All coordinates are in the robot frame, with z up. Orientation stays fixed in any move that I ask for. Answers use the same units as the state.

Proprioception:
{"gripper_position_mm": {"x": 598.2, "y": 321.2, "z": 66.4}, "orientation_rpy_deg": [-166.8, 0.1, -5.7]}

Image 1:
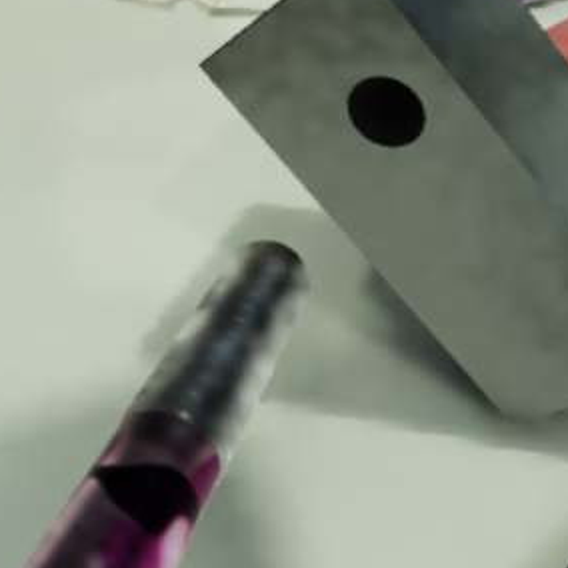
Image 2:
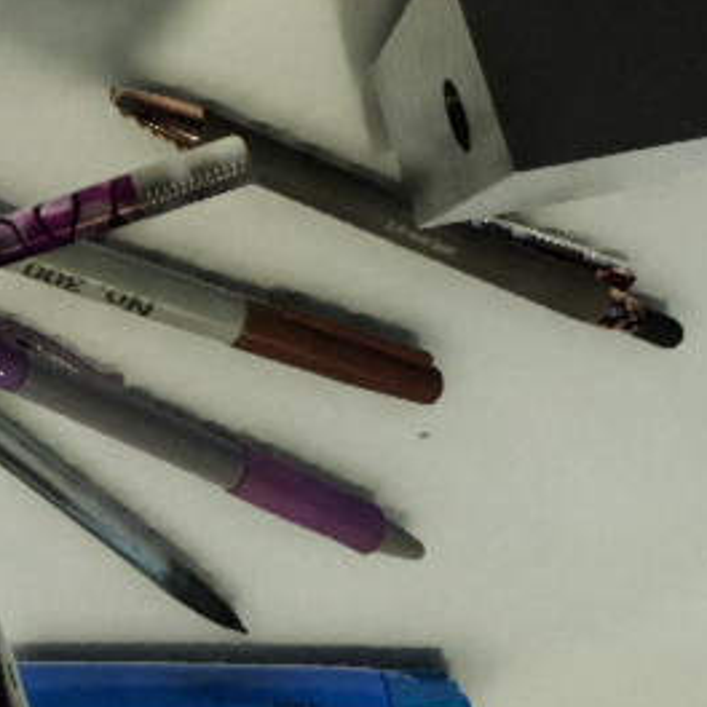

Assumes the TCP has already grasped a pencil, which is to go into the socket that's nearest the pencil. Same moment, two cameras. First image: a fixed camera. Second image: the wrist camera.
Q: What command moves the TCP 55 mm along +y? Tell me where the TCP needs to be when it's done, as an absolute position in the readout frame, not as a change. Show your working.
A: Now at {"x": 598.2, "y": 321.2, "z": 66.4}
Move by {"x": 0.0, "y": 55.0, "z": 0.0}
x: 598.2 + 0.0 = 598.2
y: 321.2 + 55.0 = 376.2
z: 66.4 + 0.0 = 66.4
Answer: {"x": 598.2, "y": 376.2, "z": 66.4}
